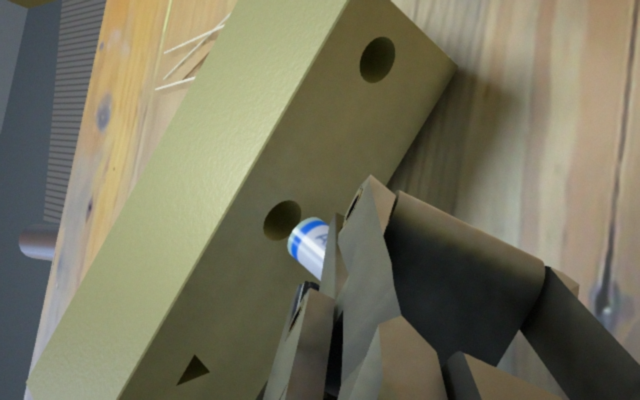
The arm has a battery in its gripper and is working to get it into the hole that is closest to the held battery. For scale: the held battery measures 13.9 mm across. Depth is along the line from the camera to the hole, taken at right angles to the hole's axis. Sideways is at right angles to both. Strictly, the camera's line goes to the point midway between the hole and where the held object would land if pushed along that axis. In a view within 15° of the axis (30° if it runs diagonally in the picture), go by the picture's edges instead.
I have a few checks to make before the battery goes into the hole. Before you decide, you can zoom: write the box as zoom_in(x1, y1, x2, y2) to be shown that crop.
zoom_in(230, 150, 340, 260)
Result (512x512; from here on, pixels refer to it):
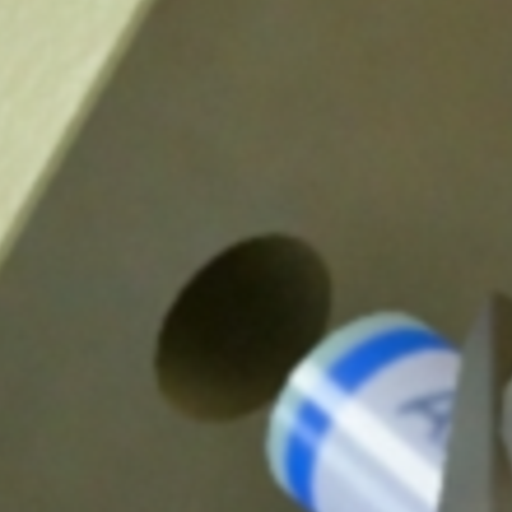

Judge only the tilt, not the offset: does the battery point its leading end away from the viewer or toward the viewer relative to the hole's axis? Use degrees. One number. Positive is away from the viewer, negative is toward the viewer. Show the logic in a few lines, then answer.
If it were straight, the battery would be seen about 50° from end-on
It's seen about 51° from end-on
Its back end leans 51 - 50 = 1° away from the viewer, so its leading end points toward the viewer
Final answer: -1

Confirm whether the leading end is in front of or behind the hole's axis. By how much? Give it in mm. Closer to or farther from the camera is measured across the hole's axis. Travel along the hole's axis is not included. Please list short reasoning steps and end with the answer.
Leading end at (350, 403), hole at (245, 329)
Gap along the axis ≈ 14.3 mm
Pushed straight in, it lands at (227, 301)
Its miss has a component of 31.6 px toward the viewer
Scale that way ≈ 9.92 px/mm
Offset = 31.6 / 9.92 = 3.2 mm
Final answer: 3.2 mm in front

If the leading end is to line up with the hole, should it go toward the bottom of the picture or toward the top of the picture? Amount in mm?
0.7 mm down
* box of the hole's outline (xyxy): [154, 234, 332, 422]
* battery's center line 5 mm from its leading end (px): (397, 442)
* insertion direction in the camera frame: [-0.60, -0.45, 0.66]
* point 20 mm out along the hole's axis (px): (420, 475)
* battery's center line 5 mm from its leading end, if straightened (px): (397, 441)
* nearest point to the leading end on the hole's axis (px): (367, 432)
